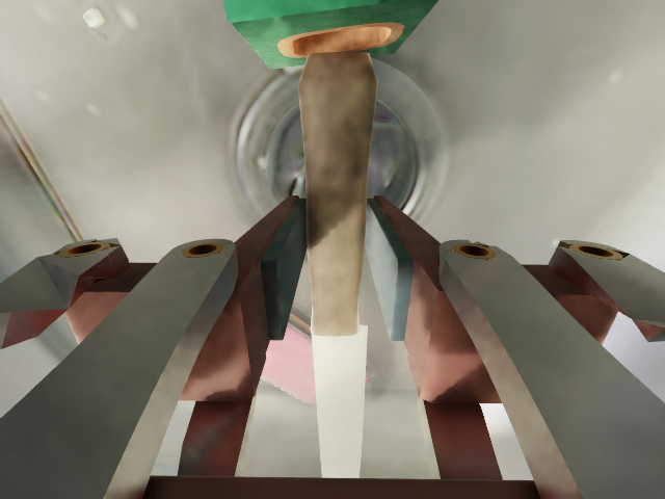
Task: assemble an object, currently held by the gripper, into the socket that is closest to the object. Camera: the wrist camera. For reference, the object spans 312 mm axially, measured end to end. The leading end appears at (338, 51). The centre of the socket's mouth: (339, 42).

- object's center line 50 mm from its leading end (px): (336, 212)
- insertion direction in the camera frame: [-0.11, -0.91, -0.39]
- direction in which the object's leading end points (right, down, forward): [0.00, -0.90, -0.44]
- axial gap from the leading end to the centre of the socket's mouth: 1.5 mm
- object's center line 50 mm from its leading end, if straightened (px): (352, 213)
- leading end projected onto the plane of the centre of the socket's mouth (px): (338, 45)
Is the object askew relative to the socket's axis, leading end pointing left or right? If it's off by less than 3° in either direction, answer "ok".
right
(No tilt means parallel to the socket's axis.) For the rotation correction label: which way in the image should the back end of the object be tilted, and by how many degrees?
Right, 6.6°
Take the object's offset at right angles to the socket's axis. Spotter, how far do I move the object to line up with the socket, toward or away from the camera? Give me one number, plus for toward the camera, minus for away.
+2.9 mm
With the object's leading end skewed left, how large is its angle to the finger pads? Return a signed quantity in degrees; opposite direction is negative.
-0.2
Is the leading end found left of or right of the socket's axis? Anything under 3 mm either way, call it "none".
none
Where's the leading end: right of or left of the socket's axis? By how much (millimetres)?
left, 0.5 mm
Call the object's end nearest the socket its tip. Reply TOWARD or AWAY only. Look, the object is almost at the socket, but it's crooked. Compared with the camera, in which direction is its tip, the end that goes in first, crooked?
TOWARD
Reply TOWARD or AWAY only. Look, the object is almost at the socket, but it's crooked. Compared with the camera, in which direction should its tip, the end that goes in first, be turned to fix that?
AWAY
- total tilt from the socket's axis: 7.0°
